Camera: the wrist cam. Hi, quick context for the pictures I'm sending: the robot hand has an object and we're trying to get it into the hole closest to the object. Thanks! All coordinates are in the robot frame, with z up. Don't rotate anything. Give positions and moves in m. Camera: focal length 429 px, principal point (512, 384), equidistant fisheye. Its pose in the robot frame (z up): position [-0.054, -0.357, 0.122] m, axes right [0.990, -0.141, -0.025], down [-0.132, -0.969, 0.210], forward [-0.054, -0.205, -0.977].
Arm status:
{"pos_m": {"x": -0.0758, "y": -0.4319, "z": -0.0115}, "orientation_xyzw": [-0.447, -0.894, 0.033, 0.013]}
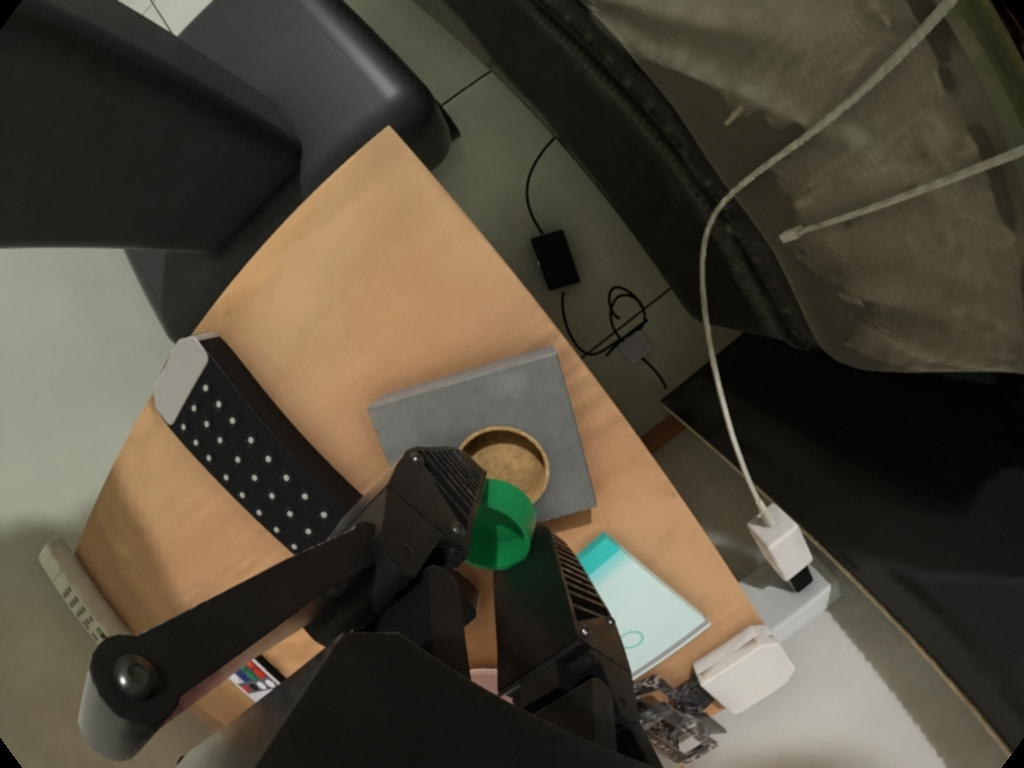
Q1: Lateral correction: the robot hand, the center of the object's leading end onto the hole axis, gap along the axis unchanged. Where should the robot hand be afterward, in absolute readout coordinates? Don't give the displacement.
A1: {"x": -0.0722, "y": -0.4202, "z": -0.0115}

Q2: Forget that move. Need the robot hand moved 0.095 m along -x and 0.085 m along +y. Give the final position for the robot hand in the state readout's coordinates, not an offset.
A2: {"x": -0.1708, "y": -0.3469, "z": -0.0115}
